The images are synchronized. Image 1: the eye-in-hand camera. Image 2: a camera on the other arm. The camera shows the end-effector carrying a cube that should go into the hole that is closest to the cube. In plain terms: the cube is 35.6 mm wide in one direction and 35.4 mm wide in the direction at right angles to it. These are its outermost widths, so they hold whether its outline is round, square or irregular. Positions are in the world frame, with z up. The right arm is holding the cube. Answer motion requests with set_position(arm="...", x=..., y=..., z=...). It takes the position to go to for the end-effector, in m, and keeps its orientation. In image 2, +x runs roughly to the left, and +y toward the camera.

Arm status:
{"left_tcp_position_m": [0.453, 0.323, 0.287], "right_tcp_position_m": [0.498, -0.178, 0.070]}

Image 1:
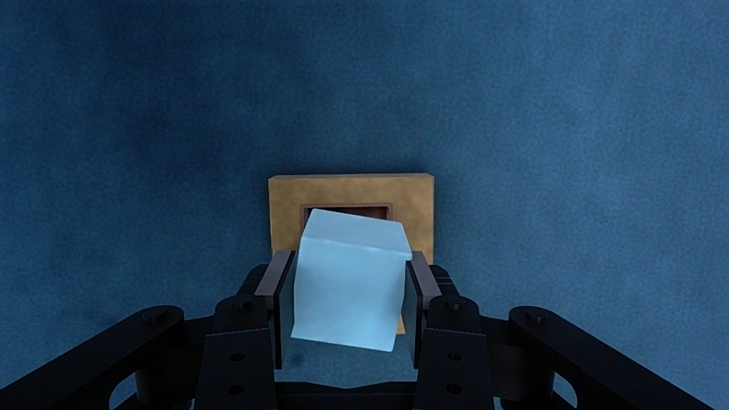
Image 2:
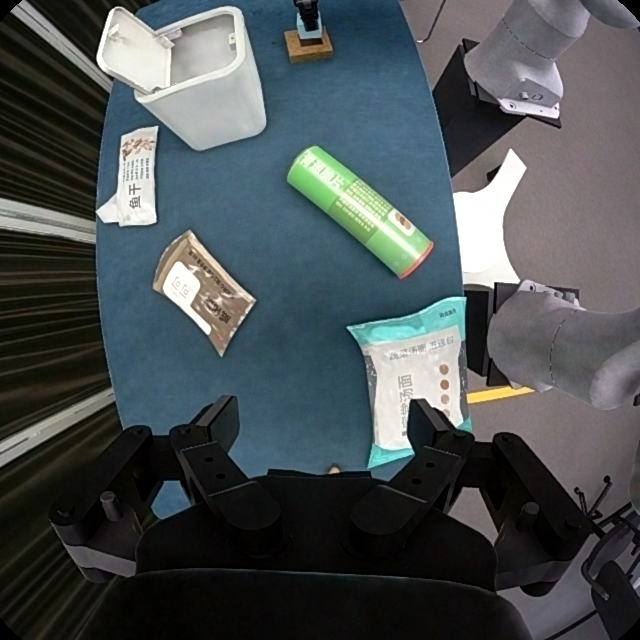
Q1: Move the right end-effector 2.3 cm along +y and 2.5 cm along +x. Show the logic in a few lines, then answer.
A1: Now at [0.498, -0.178, 0.070]
Move by [0.025, 0.023, 0.000]
x: 0.498 + 0.025 = 0.523
y: -0.178 + 0.023 = -0.155
z: 0.070 + 0.000 = 0.070
Answer: set_position(arm="right", x=0.523, y=-0.155, z=0.070)
